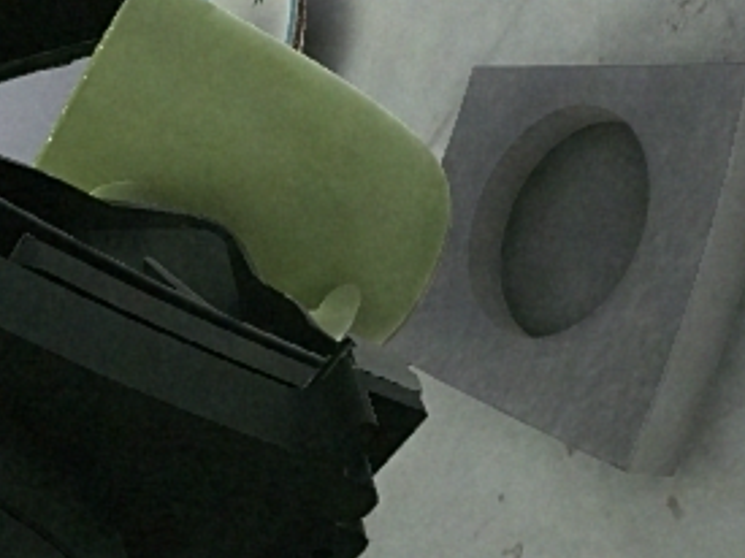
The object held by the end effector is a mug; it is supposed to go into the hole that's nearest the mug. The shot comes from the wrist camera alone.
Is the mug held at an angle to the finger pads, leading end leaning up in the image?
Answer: yes

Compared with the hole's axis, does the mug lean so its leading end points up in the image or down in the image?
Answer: down

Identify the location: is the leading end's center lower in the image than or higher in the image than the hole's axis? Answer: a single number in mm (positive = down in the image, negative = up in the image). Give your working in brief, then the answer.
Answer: Leading end at (396,268), hole at (551,218)
Gap along the axis ≈ 42.1 mm
Pushed straight in, it lands at (496,301)
Its miss has a component of 96.8 px down in the image
Scale that way ≈ 3.29 px/mm
Offset = 96.8 / 3.29 = 29.4 mm
=> 29.4

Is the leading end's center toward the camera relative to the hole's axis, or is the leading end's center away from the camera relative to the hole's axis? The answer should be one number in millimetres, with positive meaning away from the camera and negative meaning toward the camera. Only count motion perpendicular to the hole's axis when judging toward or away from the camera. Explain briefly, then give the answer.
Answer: Leading end at (396,268), hole at (551,218)
Gap along the axis ≈ 42.1 mm
Pushed straight in, it lands at (496,301)
Its miss has a component of 20.4 px away from the camera
Scale that way ≈ 2.19 px/mm
Offset = 20.4 / 2.19 = 9.3 mm
=> 9.3

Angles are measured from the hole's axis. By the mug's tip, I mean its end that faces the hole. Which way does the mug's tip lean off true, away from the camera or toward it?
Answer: Toward
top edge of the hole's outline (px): (591,104)
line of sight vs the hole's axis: 45 degrees
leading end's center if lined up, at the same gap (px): (454,177)
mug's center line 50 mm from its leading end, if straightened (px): (248,215)
